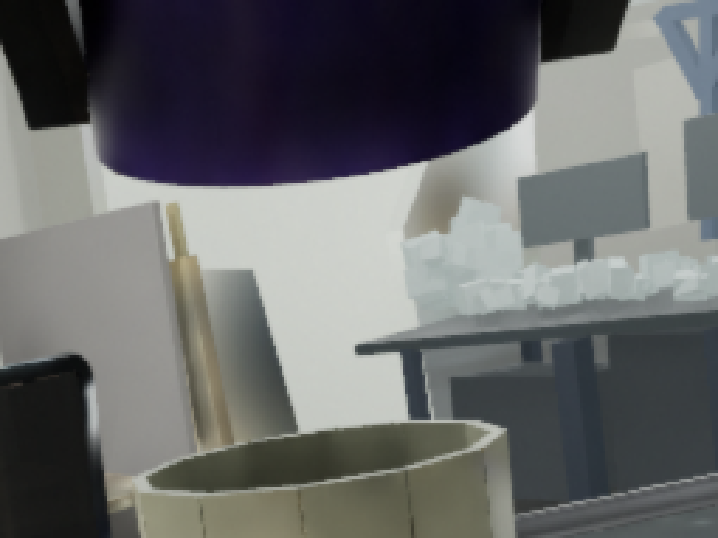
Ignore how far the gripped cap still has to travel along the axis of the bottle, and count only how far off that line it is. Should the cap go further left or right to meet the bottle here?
left
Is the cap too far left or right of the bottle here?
right
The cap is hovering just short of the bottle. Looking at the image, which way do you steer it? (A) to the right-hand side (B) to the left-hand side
B
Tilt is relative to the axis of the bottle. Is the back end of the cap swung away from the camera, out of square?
No
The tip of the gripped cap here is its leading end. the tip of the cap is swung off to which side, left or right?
left
